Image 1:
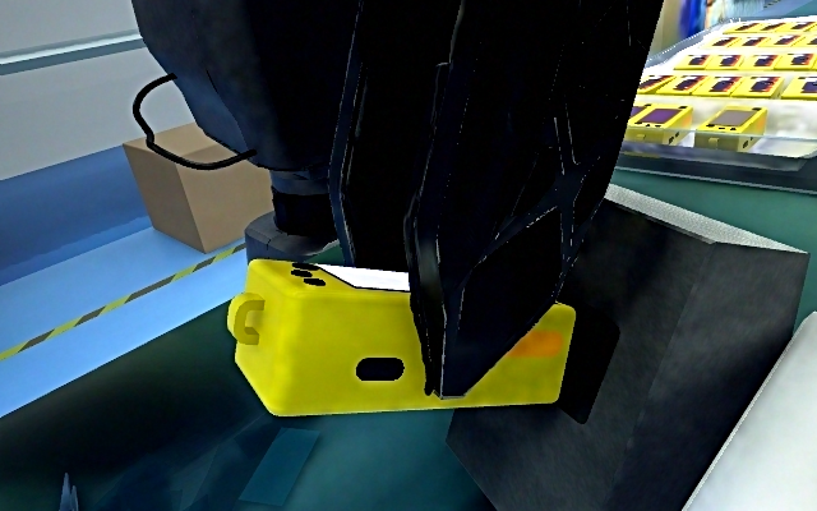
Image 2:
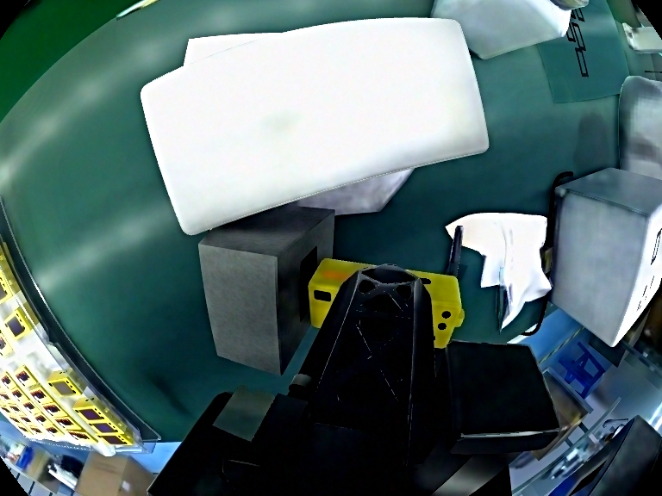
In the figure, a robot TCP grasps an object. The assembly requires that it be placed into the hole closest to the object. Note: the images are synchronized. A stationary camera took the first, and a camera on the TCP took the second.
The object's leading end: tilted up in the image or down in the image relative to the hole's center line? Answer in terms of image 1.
down
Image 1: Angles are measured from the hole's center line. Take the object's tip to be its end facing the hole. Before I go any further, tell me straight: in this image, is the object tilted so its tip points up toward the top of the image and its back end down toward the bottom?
No
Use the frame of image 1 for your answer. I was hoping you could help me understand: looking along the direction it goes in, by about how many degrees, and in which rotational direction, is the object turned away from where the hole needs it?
11° counterclockwise
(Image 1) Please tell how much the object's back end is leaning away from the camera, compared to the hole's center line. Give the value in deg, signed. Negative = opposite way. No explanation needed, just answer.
-2
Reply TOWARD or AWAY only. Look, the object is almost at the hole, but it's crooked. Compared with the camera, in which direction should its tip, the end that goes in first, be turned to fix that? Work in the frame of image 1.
TOWARD
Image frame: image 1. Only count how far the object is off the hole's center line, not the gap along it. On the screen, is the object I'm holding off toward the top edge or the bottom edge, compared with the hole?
top
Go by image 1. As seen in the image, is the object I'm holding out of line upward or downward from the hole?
upward
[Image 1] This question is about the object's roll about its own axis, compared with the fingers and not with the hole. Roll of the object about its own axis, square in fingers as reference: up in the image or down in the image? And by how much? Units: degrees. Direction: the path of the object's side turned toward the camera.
7° up
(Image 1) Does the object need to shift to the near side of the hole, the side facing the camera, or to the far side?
near
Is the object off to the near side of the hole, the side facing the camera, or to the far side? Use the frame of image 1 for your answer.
far
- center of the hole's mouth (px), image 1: (554, 344)
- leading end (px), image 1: (529, 338)
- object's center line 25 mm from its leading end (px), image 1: (435, 335)
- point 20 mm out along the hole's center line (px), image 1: (480, 345)
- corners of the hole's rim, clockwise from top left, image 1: (530, 269), (623, 326), (583, 431), (501, 358)
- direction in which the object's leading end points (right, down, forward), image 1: [0.85, 0.10, 0.51]
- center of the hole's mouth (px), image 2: (308, 283)
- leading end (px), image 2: (316, 292)
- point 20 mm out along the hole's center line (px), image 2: (353, 290)
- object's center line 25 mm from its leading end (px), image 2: (371, 301)
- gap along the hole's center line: 0.32 cm
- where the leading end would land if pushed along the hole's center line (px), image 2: (309, 291)
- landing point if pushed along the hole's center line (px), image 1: (540, 338)
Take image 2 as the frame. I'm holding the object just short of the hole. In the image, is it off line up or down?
down
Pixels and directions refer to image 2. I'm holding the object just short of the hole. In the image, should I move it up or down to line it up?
up
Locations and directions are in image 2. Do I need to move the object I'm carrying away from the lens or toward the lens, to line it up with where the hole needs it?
I need to move it toward the lens.
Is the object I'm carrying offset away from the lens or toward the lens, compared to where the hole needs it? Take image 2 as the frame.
It's offset away from the lens.
